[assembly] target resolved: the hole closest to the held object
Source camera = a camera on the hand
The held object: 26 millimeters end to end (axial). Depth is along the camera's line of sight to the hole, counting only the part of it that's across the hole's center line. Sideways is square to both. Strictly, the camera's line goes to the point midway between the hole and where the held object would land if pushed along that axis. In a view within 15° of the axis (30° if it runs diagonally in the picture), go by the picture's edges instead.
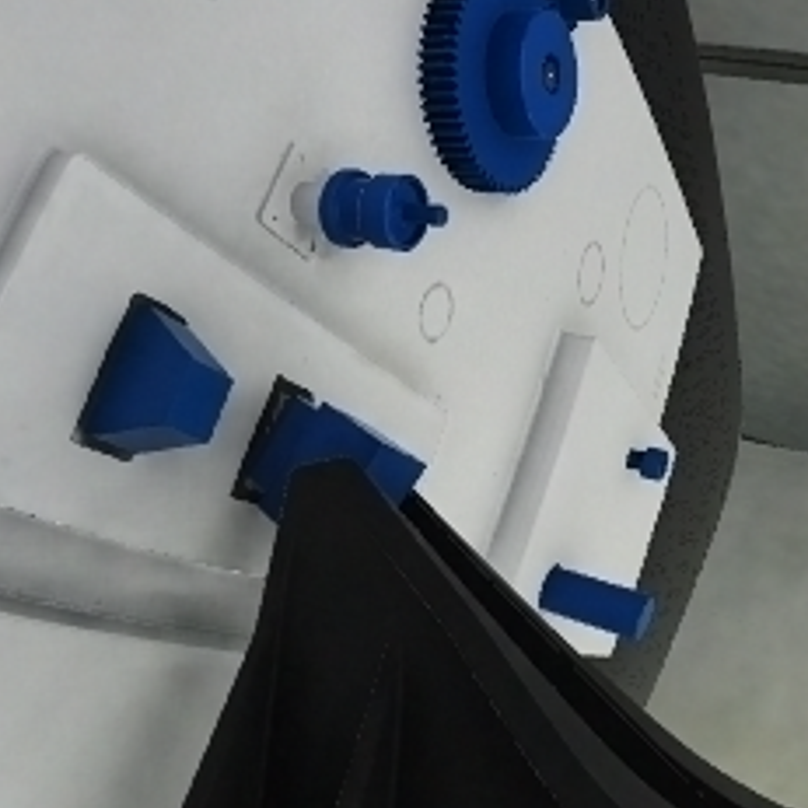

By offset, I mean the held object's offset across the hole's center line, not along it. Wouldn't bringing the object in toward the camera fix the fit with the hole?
No
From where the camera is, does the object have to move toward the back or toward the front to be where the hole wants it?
back
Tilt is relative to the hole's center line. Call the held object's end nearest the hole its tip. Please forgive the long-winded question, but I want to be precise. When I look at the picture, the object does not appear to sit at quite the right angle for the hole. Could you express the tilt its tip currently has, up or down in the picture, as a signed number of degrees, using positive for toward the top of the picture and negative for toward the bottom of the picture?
+14°
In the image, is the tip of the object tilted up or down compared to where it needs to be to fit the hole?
up
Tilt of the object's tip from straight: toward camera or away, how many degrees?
Away, 8°
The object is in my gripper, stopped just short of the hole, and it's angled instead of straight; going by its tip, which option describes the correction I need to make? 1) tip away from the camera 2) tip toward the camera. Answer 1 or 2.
2
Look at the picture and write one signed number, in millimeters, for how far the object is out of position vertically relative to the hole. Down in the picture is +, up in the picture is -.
-1 mm
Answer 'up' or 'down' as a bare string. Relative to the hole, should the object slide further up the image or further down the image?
down
